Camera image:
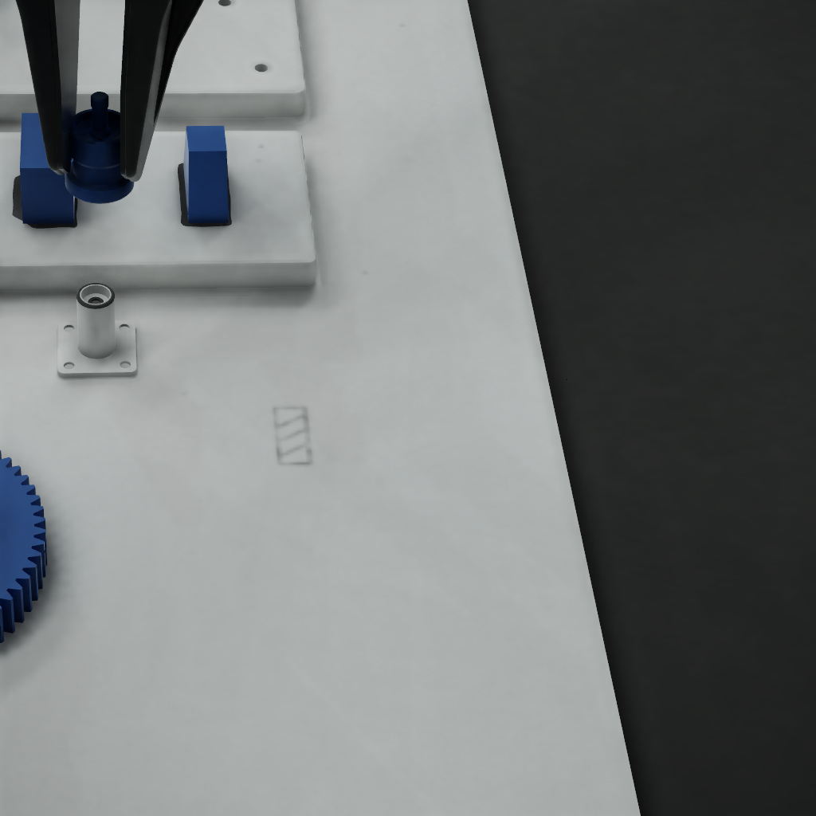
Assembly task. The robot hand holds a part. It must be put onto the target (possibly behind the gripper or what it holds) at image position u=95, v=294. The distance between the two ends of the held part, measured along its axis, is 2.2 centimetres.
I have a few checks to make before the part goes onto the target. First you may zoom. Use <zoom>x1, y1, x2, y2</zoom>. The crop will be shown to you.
<zoom>0, 40, 340, 380</zoom>
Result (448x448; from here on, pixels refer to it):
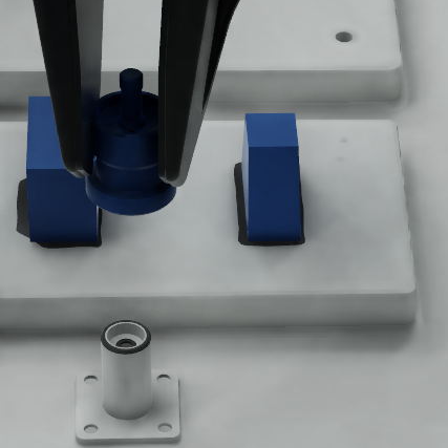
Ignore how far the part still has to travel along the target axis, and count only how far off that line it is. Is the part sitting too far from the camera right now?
No
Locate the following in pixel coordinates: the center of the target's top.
[125, 335]
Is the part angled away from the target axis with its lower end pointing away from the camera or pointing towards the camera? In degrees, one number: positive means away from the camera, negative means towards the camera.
-3
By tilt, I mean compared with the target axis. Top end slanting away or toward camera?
away
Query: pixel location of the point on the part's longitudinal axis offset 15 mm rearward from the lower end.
[131, 111]
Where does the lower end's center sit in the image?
[131, 191]
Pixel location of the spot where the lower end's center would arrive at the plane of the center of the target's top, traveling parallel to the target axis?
[135, 350]
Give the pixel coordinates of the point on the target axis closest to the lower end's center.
[121, 175]
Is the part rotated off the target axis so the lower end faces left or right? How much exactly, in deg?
1° left
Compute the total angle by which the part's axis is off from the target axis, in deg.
4
